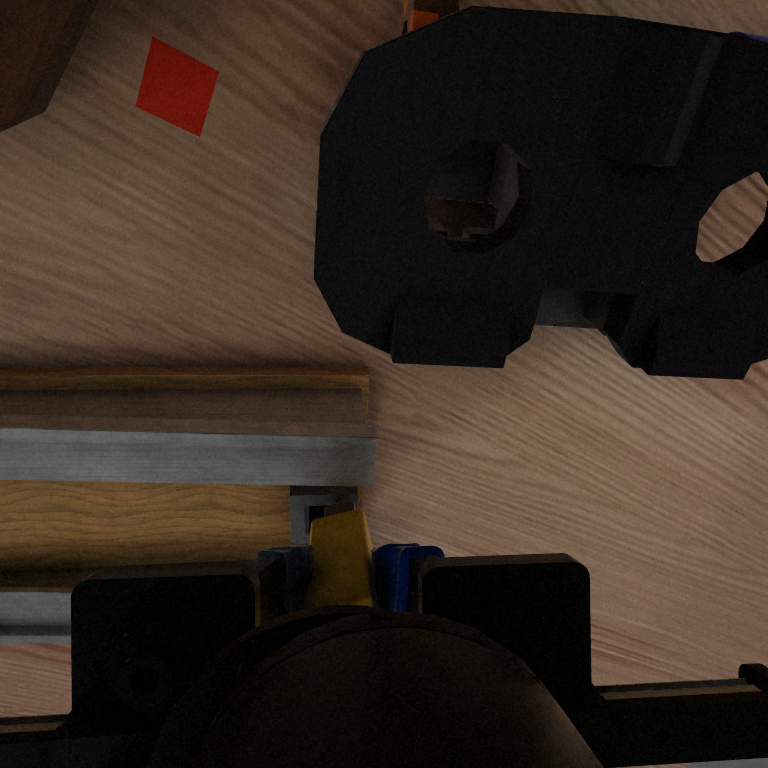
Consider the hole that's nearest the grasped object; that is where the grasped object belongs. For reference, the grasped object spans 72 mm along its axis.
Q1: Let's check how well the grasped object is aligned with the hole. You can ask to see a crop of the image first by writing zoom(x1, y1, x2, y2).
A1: zoom(220, 440, 450, 670)
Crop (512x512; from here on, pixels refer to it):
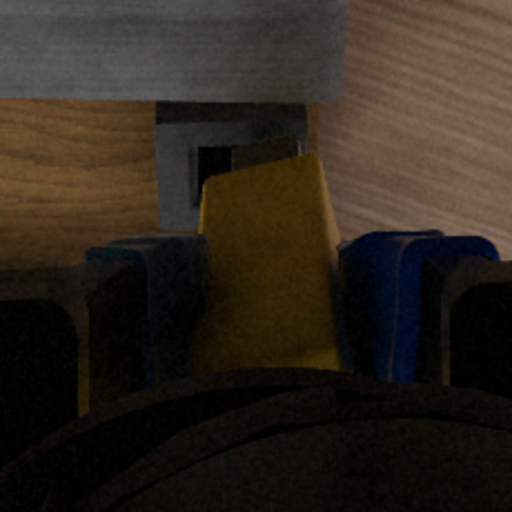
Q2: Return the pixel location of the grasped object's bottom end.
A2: (271, 162)
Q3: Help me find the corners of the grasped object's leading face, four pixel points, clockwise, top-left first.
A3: (236, 143), (293, 129), (306, 181), (249, 195)
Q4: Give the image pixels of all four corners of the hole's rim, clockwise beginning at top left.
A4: (190, 148), (272, 146), (270, 203), (192, 206)
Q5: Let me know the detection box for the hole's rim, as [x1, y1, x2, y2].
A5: [190, 146, 272, 206]
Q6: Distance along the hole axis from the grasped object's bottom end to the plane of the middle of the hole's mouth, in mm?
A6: 4 mm
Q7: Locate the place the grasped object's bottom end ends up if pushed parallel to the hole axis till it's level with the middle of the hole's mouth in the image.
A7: (270, 145)
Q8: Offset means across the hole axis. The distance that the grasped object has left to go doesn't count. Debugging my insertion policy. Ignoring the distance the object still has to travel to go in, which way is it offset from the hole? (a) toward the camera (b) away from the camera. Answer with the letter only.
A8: a
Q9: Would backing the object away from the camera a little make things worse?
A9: No
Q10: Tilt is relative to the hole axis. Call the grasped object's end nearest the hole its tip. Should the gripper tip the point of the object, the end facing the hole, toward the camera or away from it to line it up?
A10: Toward the camera
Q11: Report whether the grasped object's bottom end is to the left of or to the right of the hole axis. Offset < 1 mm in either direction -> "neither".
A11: Right
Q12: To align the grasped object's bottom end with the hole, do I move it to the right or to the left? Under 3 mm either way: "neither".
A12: Left
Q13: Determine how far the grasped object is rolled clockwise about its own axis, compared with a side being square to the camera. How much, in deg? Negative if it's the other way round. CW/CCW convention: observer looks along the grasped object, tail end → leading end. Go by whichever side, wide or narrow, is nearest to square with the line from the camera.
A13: -11
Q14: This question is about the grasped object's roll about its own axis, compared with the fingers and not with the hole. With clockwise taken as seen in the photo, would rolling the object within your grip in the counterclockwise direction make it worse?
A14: Yes
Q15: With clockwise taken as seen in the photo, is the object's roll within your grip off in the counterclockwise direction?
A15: Yes
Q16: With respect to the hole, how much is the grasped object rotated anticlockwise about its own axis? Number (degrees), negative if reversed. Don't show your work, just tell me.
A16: +14
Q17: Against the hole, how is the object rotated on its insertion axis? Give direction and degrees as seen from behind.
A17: Anticlockwise 14°
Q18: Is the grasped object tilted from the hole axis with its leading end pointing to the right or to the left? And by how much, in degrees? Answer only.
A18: 1 deg right
